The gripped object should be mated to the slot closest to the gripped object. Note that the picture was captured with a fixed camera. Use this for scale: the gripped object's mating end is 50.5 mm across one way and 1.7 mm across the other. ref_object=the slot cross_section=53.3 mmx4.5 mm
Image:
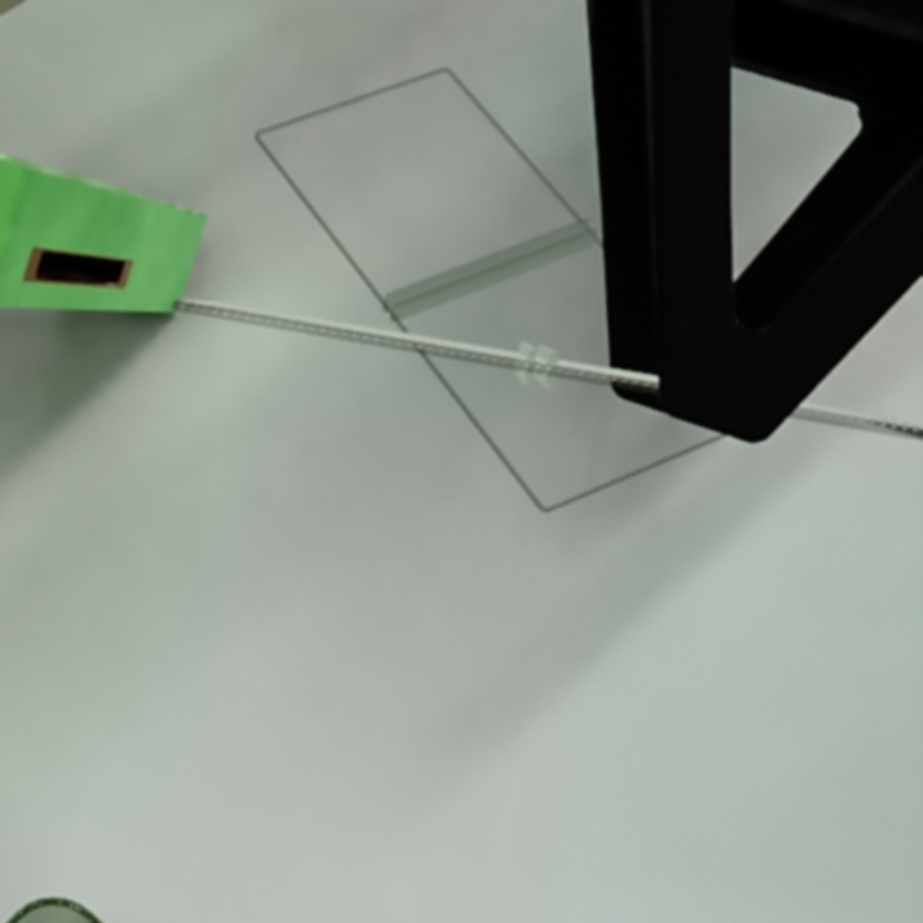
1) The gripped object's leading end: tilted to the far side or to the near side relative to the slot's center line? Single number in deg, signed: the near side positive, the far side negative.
4
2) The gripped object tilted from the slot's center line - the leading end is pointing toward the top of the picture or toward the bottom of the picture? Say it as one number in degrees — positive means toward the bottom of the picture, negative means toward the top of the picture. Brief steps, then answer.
Leading end at [193, 304]
50 mm back along its center line: [508, 359]
If it were straight, that would be at [496, 405]
The difference has a component of 47.8 px toward the top of the picture
At about 6.46 px/mm, that's 47.8 / 6.46 = 7.4 mm
Its tail end leans asin(7.4 / 50) = 9° that way, so its leading end points toward the bottom of the picture
So: 9
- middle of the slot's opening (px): [83, 269]
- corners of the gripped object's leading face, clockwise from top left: [172, 299], [213, 299], [211, 309], [170, 310]
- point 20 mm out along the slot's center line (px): [197, 307]
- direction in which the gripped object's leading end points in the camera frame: [-0.96, -0.17, 0.22]
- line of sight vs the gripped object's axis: 83 degrees
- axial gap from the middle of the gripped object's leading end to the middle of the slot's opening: 19.3 mm
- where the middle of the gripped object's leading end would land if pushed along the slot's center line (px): [83, 268]
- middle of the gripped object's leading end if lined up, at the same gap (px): [193, 306]
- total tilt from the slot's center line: 9 degrees
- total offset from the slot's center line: 0.3 mm
